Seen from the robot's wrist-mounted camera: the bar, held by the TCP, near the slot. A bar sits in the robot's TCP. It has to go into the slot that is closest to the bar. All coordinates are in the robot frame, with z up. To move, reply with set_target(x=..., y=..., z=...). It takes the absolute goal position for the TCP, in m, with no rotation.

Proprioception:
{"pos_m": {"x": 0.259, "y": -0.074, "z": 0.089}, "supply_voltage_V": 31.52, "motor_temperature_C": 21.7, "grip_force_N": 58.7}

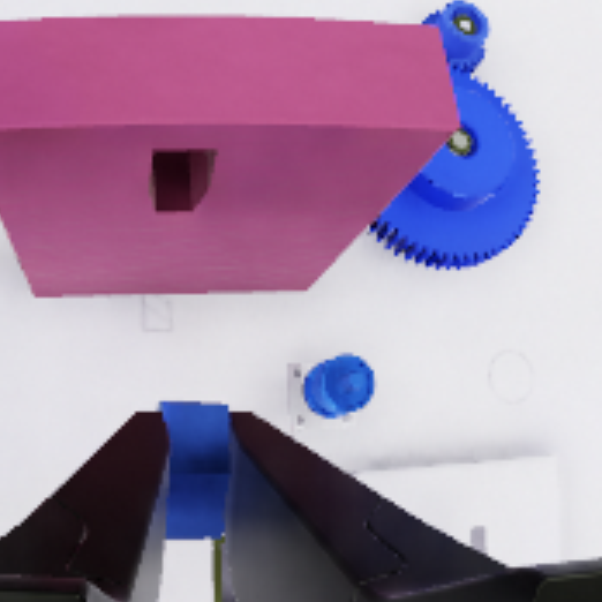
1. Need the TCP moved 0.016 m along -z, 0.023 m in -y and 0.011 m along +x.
set_target(x=0.270, y=-0.097, z=0.073)
